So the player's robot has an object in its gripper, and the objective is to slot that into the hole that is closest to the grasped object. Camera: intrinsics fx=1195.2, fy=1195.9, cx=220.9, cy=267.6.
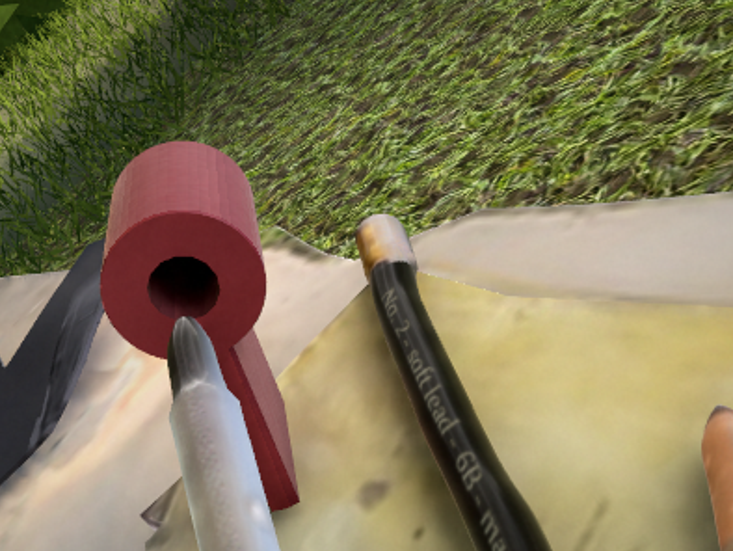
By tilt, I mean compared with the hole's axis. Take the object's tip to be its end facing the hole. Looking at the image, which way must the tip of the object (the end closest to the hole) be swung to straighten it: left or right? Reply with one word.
right

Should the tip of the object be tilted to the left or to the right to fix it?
The tip should be tilted to the right.

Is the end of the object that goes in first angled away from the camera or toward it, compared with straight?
toward

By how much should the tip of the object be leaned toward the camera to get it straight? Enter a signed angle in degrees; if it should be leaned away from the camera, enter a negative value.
-6°

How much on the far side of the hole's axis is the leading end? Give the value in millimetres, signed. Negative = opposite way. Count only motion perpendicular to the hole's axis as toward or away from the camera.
-2.6

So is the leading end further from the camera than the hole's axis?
No
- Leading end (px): (185, 324)
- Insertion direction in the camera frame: [-0.03, -0.41, 0.91]
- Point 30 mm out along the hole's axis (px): (184, 375)

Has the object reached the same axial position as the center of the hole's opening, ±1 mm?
No
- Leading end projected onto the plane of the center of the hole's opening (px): (184, 275)
